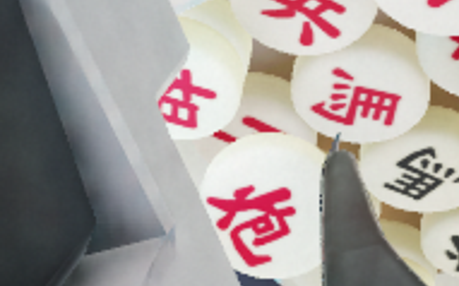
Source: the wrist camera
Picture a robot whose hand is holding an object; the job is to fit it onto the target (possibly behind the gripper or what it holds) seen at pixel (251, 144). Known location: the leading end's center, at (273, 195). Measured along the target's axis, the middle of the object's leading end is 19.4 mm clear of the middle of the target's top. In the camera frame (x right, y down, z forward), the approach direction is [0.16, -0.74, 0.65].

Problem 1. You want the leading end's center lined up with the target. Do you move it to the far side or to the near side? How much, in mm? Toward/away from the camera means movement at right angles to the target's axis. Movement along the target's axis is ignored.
Far side, 9 mm
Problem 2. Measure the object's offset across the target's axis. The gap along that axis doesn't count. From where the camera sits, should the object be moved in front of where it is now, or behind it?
behind
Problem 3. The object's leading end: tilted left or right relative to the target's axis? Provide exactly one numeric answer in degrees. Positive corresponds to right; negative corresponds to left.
2.8
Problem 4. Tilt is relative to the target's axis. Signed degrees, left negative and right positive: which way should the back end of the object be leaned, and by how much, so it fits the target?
+2.8°
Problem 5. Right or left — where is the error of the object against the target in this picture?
Right
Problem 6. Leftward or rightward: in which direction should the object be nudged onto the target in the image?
Leftward
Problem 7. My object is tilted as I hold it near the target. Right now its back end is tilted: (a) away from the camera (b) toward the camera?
b
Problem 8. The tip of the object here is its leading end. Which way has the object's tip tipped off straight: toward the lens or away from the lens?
Away from the lens, by 27.2°.
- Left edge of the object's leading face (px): (204, 183)
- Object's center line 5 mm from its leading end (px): (271, 207)
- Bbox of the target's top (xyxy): [190, 102, 313, 183]
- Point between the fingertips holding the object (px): (265, 198)
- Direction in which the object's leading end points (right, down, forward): [0.17, -0.35, 0.92]
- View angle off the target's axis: 49.8°
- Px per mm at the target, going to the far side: 3.1
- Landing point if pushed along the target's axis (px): (284, 118)
